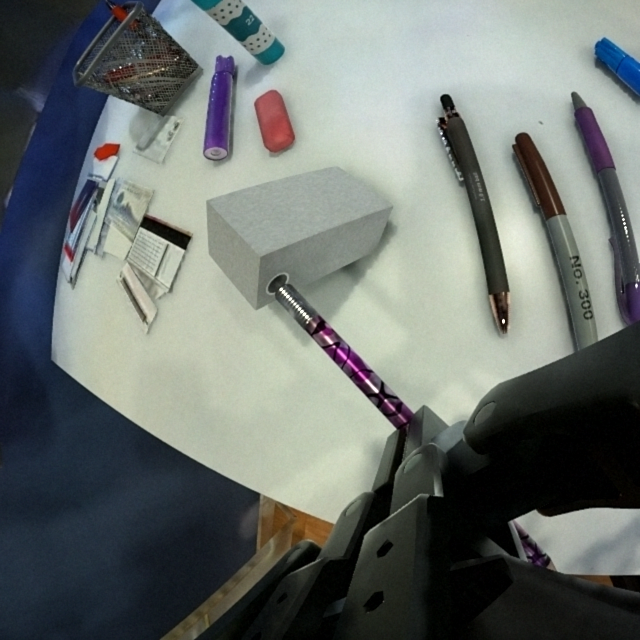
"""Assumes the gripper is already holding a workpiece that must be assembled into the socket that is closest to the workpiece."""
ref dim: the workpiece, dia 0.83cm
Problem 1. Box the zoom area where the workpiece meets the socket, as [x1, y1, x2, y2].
[240, 240, 340, 340]
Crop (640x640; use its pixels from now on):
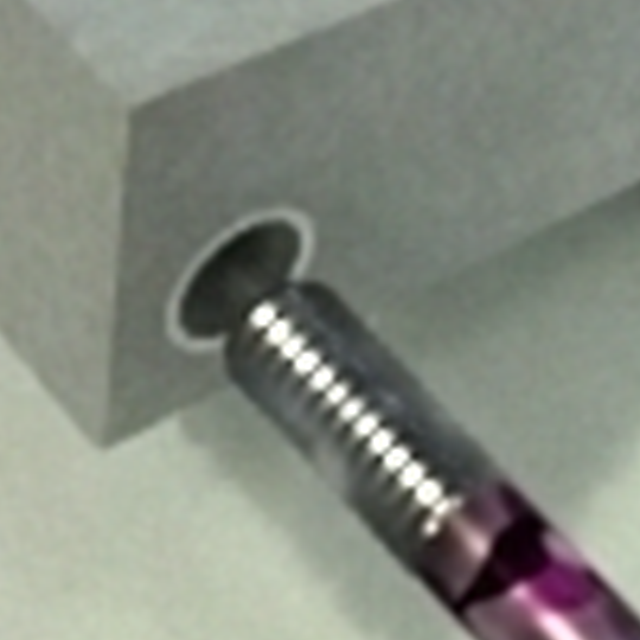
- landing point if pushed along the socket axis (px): (214, 263)
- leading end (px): (271, 323)

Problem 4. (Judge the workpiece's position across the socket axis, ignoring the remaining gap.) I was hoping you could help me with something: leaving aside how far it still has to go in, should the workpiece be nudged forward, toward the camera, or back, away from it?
back
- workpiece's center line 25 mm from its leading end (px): (537, 609)
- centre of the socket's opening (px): (240, 280)
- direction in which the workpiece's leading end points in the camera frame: [-0.64, -0.68, 0.35]
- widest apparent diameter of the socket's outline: 154 px
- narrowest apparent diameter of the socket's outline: 78 px
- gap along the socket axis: 5.9 mm
